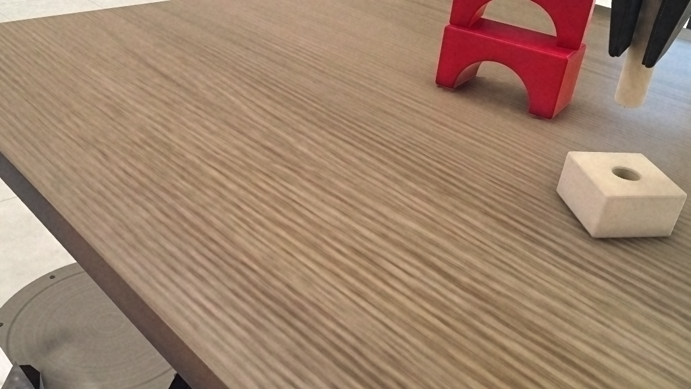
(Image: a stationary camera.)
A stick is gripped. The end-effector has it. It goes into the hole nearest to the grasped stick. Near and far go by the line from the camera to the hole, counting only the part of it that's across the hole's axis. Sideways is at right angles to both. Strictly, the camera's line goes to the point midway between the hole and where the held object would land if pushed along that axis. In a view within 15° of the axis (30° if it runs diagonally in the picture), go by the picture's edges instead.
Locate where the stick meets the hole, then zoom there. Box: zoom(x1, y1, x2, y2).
zoom(471, 0, 691, 220)
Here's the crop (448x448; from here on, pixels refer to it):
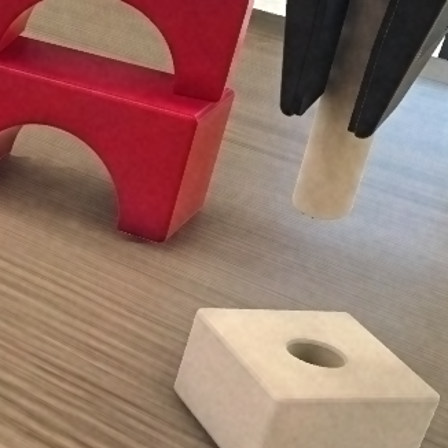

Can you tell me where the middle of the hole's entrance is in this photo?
[317, 351]

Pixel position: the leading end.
[321, 204]

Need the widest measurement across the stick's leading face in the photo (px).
60 px

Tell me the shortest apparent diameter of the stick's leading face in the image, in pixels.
31 px

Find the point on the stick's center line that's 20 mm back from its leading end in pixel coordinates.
[354, 94]

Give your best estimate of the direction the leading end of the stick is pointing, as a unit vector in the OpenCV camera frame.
[0.06, 0.72, 0.69]

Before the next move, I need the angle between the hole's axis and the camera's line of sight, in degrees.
66 degrees

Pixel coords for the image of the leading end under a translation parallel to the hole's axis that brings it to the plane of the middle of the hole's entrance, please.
[278, 330]

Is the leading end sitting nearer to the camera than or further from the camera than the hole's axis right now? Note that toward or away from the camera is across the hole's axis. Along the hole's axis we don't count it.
Further

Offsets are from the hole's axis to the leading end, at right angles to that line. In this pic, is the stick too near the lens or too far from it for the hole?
Too far

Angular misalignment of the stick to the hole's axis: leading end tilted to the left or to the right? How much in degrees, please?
Right, 2 degrees

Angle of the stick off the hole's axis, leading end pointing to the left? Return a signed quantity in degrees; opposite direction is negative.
-2

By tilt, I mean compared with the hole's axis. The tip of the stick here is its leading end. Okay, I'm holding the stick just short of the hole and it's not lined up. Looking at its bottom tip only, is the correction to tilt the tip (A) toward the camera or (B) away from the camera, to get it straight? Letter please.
A

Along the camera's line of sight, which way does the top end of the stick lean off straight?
Toward the camera
